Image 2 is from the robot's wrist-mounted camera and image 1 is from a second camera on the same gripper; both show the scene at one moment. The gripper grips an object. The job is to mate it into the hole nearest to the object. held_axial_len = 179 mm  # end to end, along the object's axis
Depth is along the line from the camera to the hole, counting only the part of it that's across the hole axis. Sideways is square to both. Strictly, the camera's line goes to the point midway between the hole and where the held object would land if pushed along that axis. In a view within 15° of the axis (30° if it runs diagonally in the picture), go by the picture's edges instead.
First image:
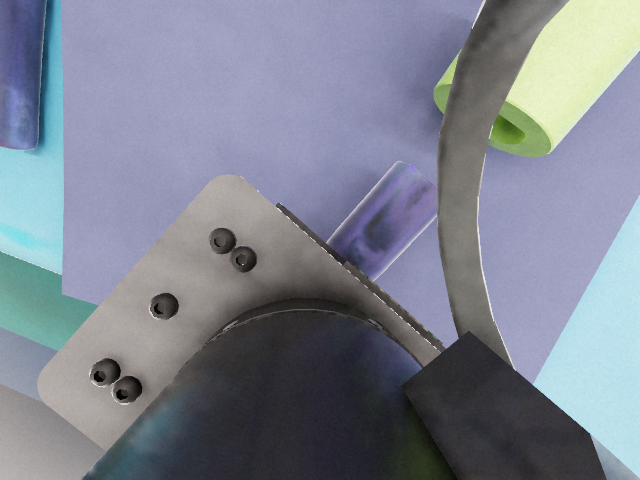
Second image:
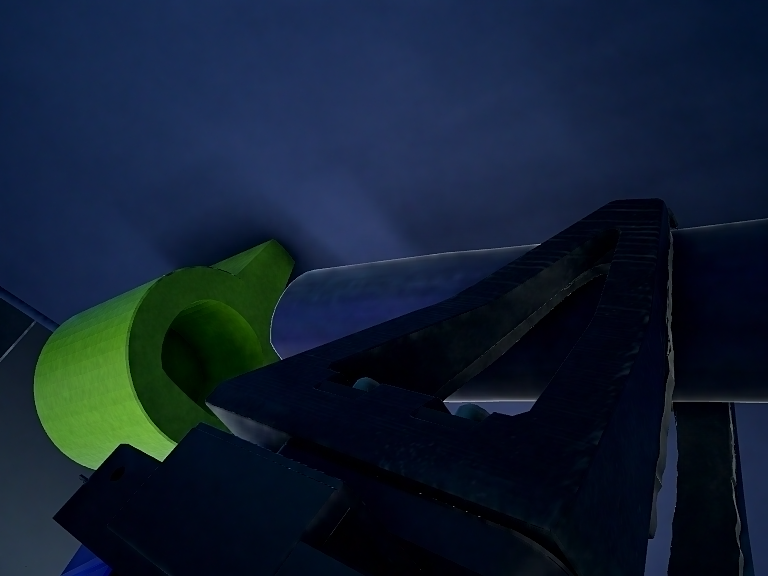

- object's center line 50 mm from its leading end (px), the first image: (355, 255)
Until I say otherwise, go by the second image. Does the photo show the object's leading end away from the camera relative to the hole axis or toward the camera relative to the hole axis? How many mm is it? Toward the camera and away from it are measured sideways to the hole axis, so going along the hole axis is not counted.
away, 8.3 mm
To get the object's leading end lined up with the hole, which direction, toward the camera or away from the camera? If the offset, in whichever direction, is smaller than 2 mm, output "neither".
toward
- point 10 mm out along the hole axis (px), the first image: (470, 143)
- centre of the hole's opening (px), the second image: (215, 358)
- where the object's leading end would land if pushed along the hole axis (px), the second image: (238, 356)
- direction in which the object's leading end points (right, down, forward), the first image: [0.65, -0.74, -0.19]
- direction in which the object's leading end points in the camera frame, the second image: [-0.75, 0.07, 0.65]
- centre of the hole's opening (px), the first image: (486, 122)
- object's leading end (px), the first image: (422, 182)
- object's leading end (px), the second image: (316, 334)
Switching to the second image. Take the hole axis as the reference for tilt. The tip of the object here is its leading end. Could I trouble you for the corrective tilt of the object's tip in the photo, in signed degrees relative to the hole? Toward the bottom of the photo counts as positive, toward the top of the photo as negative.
+9°
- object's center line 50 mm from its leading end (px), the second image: (472, 326)
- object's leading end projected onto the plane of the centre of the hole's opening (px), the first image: (470, 117)
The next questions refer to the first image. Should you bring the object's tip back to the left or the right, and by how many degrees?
The left, 6°
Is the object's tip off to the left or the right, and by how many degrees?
The right, 6°
